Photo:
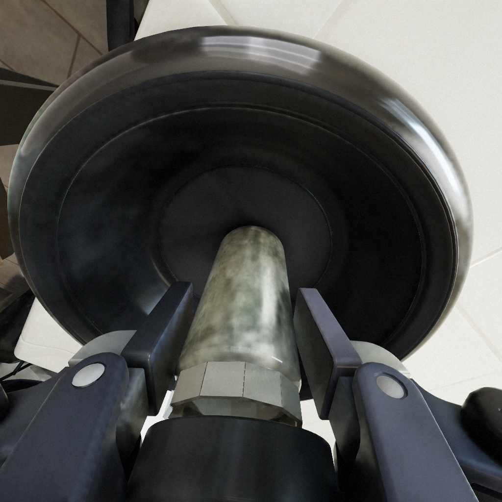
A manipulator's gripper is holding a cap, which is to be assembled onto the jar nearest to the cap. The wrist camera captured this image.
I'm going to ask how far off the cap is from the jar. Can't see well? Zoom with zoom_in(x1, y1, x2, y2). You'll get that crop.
zoom_in(70, 202, 370, 502)
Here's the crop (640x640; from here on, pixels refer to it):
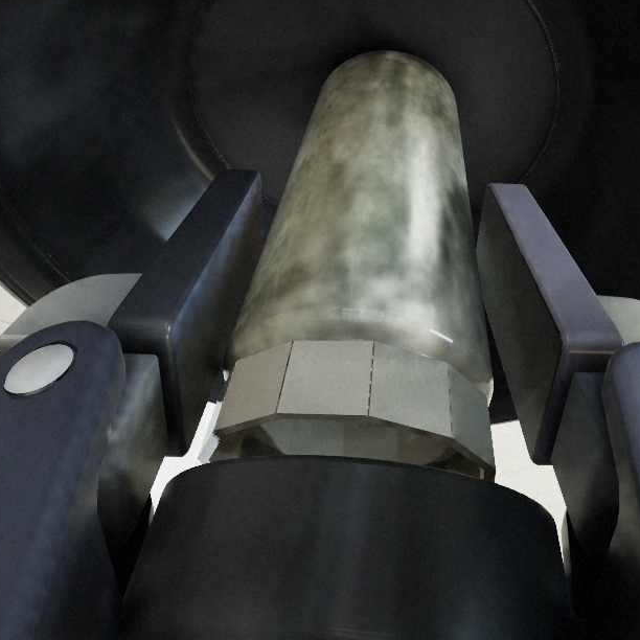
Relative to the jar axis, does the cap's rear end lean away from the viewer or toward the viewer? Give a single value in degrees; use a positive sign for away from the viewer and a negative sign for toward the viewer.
3
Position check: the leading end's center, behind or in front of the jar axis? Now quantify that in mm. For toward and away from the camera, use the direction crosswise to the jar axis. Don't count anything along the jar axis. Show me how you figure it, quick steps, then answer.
Leading end at (357, 516), jar at (347, 478)
Gap along the axis ≈ 4.2 mm
Pushed straight on, it lands at (361, 471)
Its miss has a component of 9.0 px toward the viewer
Scale that way ≈ 2.8 px/mm
Offset = 9.0 / 2.8 = 3.2 mm
So: In front, 3.2 mm
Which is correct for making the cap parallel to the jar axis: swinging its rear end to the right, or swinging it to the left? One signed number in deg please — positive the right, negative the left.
0
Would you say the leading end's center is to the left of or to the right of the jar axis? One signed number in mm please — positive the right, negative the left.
1.8
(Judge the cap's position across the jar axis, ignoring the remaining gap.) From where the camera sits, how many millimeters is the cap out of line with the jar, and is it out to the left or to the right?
1.8 mm, to the right
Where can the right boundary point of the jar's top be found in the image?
(495, 494)
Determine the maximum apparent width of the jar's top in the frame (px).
296 px
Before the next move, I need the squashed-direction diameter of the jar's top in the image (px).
108 px
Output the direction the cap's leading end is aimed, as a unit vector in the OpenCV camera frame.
[0.06, -0.59, 0.81]
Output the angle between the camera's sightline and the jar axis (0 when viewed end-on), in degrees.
75°
